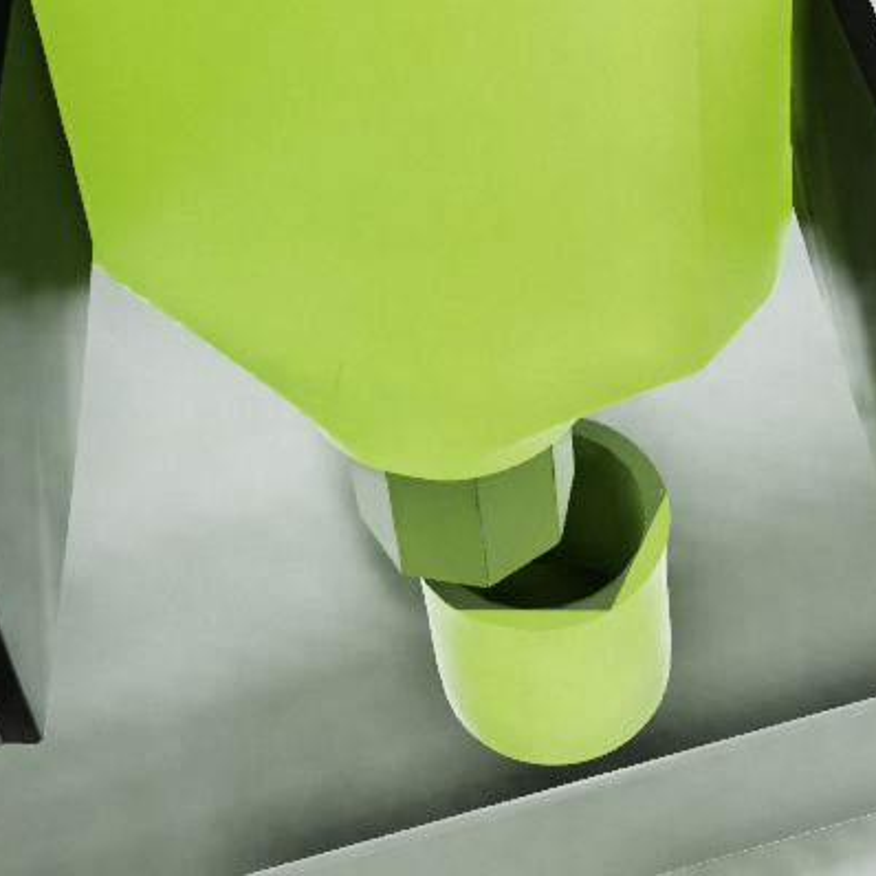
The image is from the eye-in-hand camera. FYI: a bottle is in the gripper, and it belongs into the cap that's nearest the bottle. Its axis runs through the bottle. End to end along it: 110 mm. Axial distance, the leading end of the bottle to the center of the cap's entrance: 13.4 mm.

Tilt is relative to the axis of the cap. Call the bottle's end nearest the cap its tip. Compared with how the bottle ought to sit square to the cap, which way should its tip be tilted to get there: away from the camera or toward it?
Toward it
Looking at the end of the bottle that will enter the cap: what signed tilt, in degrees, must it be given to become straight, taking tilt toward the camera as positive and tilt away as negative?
4°
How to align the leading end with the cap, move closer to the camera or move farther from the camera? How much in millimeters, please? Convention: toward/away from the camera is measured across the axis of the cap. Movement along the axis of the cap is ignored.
8 mm farther
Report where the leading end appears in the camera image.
[467, 491]
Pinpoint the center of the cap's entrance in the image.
[537, 515]
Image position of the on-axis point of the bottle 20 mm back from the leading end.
[441, 284]
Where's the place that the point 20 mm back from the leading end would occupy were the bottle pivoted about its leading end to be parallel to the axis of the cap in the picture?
[434, 268]
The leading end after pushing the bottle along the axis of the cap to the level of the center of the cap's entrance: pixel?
[486, 622]
